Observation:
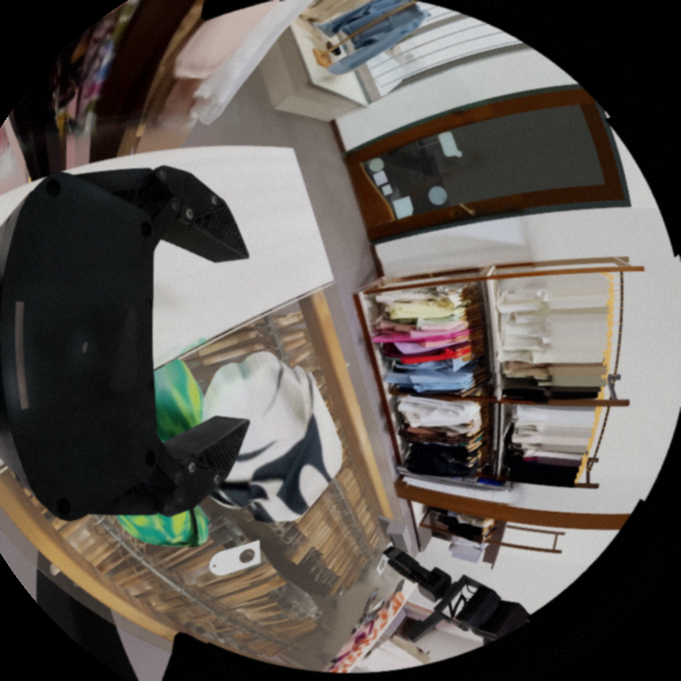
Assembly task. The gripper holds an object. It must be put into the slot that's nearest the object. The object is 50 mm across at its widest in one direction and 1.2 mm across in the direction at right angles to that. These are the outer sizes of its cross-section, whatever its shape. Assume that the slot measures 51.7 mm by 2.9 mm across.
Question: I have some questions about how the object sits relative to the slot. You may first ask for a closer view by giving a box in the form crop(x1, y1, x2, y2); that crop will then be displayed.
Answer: crop(330, 530, 430, 630)
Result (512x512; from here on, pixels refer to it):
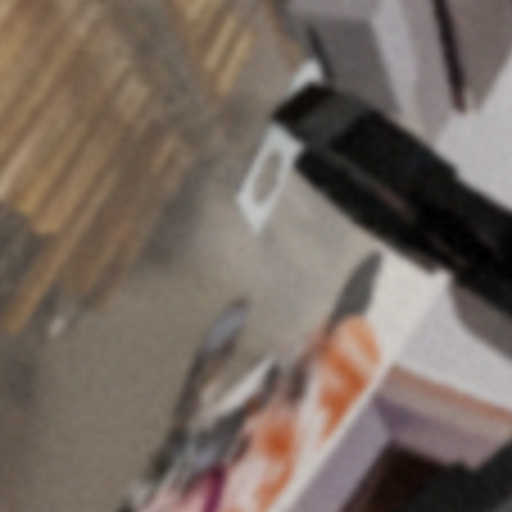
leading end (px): (317, 66)
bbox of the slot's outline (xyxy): [308, 30, 332, 77]
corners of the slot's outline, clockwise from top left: (308, 30), (314, 31), (332, 77), (326, 76)
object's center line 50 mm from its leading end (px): (278, 151)
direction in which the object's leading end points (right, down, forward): [0.46, -0.39, 0.80]
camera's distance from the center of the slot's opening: 73.0 cm
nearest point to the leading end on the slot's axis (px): (319, 57)
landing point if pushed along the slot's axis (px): (318, 63)
